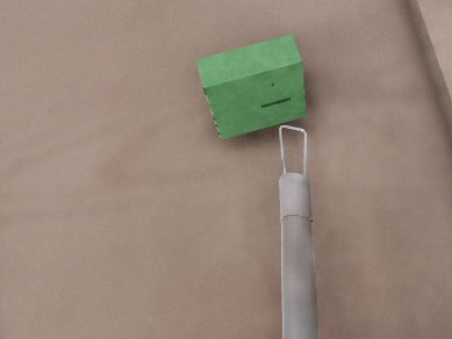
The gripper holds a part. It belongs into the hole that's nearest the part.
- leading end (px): (292, 126)
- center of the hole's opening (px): (276, 102)
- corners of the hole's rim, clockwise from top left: (260, 105), (290, 97), (291, 100), (261, 108)
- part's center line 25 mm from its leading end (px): (294, 173)
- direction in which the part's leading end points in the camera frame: [-0.02, -0.77, 0.64]
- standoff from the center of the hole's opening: 14.4 mm
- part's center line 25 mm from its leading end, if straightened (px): (309, 174)
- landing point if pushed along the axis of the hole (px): (283, 101)
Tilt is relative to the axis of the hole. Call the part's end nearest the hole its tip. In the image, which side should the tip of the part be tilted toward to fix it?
Left
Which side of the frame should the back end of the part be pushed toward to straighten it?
Right
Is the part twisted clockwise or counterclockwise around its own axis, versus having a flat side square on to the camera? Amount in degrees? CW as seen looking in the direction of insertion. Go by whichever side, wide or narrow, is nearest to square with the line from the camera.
clockwise, 20°
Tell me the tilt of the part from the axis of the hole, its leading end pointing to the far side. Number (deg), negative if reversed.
+9
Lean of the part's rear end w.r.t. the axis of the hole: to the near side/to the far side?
near side
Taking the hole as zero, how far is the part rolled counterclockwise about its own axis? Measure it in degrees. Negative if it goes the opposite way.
-24
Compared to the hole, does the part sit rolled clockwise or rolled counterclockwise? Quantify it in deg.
clockwise, 24°
